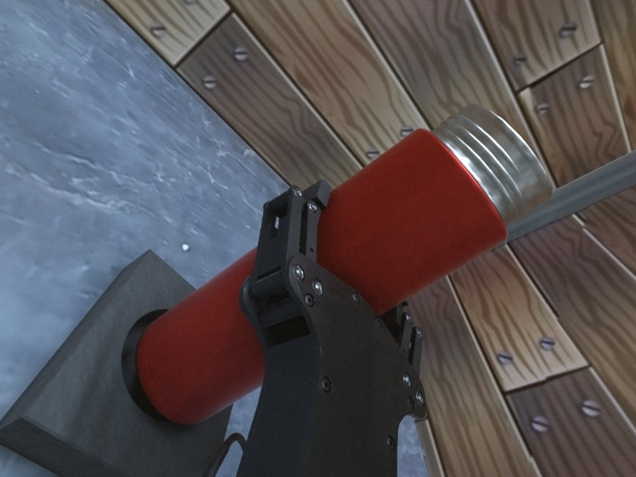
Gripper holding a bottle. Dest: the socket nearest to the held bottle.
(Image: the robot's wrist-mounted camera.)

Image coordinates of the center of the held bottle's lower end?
(180, 367)
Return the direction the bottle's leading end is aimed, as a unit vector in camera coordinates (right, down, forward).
[-0.78, 0.58, 0.24]
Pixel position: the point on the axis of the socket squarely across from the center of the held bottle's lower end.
(177, 358)
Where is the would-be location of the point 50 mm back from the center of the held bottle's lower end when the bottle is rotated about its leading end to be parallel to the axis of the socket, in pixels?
(238, 338)
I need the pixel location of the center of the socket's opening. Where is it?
(172, 360)
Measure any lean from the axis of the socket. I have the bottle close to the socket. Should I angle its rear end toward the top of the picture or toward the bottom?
Bottom
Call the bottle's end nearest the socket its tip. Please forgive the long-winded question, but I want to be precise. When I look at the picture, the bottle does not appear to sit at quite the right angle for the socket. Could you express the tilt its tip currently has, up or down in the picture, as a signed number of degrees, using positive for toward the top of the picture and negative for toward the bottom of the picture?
-5°
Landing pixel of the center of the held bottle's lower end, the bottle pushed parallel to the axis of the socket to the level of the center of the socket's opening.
(175, 370)
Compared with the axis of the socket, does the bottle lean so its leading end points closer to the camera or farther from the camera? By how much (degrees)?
closer, 7 deg
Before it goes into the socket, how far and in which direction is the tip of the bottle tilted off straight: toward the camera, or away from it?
7° toward the camera
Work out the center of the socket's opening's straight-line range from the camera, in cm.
25.2 cm
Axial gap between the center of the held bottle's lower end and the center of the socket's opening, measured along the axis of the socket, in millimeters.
4.9 mm
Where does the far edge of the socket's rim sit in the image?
(207, 342)
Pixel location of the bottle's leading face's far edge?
(211, 351)
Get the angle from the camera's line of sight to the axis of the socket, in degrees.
40 deg
